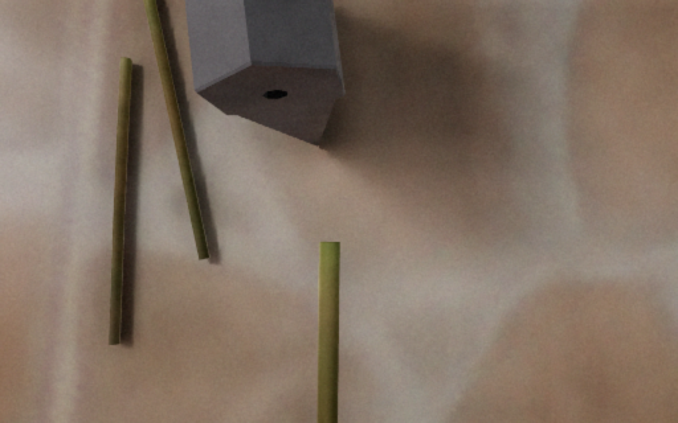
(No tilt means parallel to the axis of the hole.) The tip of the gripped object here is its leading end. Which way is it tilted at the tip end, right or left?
right
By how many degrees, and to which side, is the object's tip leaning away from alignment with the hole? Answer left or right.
8 degrees, right
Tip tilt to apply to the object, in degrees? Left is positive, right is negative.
+8°
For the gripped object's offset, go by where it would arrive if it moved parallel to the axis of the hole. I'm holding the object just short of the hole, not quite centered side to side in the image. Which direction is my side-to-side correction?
Leftward.
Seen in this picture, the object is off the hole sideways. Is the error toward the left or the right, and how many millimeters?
Toward the right, 6.8 mm
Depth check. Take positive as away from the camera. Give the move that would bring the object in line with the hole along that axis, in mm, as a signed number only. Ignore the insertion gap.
+5.0
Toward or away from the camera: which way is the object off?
Toward the camera
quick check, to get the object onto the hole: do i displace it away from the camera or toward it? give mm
away from the camera, 5.0 mm
